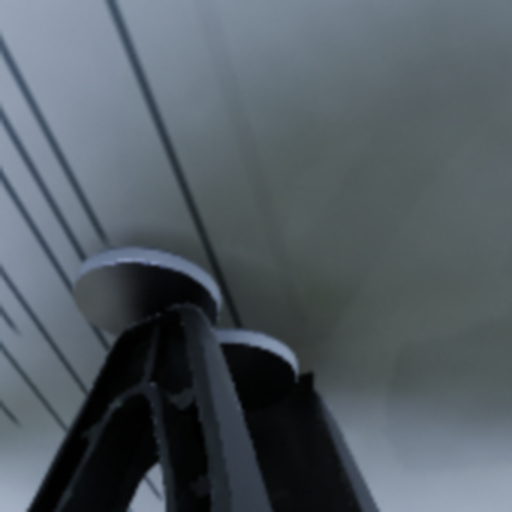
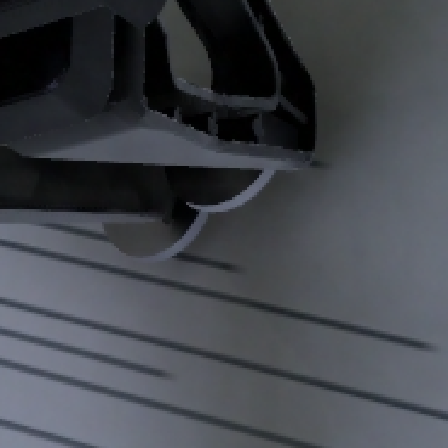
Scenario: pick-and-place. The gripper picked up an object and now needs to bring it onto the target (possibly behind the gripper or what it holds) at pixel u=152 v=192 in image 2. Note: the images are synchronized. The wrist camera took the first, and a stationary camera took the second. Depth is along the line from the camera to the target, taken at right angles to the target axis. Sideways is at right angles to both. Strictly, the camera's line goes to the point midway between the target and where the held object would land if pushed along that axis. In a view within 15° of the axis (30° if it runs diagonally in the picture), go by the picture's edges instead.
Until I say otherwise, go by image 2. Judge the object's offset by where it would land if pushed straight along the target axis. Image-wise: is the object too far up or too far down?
Too far up

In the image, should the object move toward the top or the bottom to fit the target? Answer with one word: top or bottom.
bottom

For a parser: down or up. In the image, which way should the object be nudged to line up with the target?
down

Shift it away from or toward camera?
Away

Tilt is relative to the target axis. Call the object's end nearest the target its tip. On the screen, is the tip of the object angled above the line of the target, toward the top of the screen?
No

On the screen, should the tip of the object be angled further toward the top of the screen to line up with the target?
Yes
